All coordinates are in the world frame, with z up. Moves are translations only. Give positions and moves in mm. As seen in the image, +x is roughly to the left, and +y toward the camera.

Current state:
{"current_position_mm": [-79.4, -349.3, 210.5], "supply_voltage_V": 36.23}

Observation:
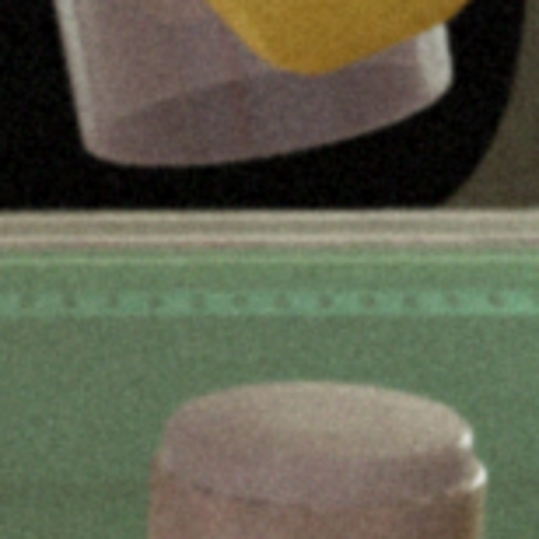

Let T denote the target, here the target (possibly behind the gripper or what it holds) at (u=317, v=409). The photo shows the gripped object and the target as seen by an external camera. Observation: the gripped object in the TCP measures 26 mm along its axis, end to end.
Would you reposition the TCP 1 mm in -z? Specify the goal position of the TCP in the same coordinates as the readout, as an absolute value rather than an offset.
[-79.4, -349.3, 209.5]

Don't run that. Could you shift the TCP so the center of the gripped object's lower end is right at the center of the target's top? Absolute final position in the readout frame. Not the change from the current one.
[-82.2, -340.4, 191.9]
